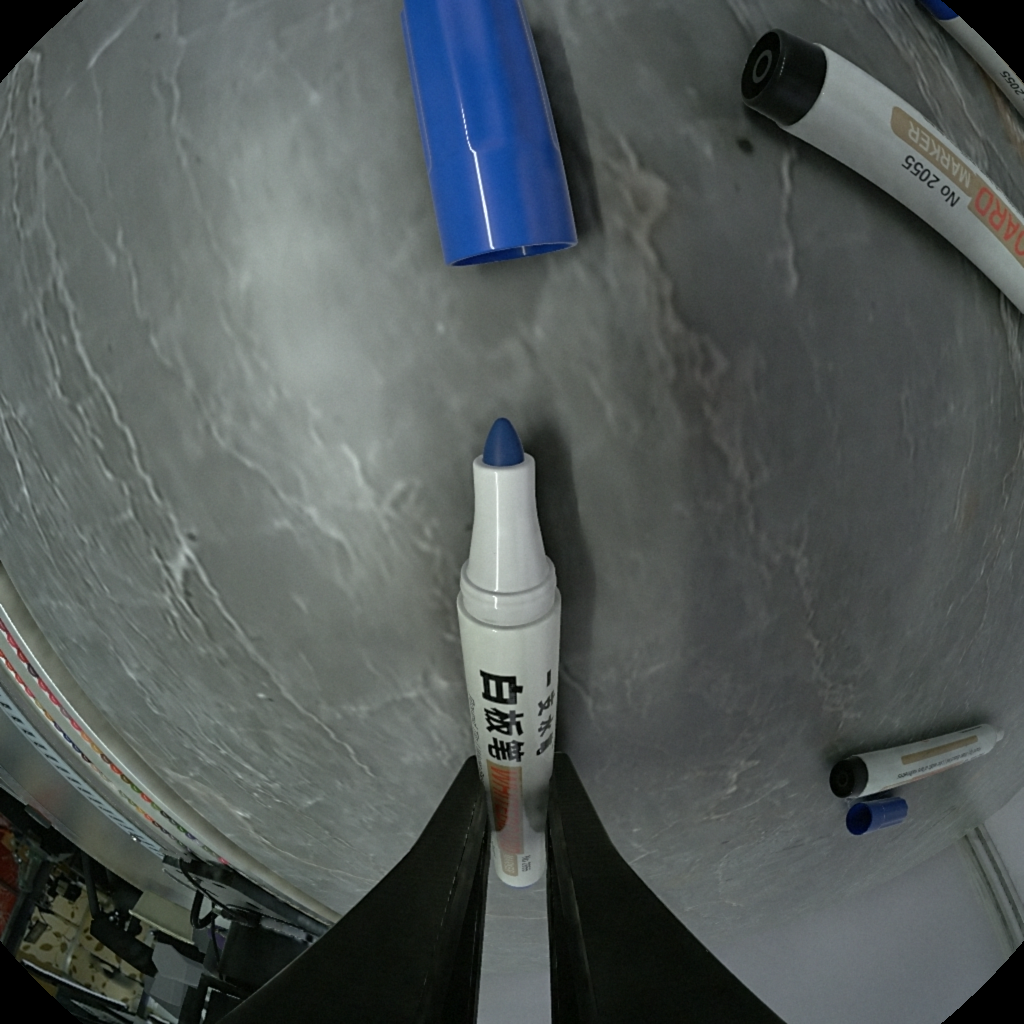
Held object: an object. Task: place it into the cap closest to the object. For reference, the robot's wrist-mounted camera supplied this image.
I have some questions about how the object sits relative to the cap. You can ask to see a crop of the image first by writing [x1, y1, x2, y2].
[290, 200, 760, 670]
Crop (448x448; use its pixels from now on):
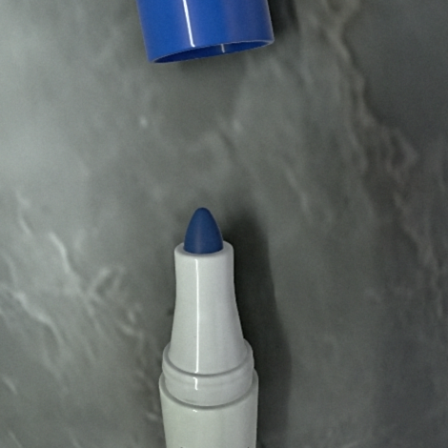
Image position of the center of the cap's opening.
(211,51)
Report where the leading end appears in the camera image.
(202,207)
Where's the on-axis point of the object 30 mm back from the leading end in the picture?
(209,412)
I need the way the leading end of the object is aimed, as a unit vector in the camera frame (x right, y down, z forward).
[-0.03, -0.90, -0.44]
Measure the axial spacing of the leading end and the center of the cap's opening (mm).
17.3 mm
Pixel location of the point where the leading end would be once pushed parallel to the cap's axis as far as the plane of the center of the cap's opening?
(173,56)
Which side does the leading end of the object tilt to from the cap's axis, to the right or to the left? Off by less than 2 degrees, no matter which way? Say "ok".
right
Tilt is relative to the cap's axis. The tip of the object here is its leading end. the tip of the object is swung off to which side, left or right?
right
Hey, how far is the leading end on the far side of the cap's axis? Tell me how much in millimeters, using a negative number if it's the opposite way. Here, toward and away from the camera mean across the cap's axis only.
-2.1
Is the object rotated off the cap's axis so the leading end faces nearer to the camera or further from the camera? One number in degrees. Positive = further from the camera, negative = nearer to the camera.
1
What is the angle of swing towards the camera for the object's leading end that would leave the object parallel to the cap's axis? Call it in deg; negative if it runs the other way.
1
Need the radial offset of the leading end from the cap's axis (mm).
4.6 mm
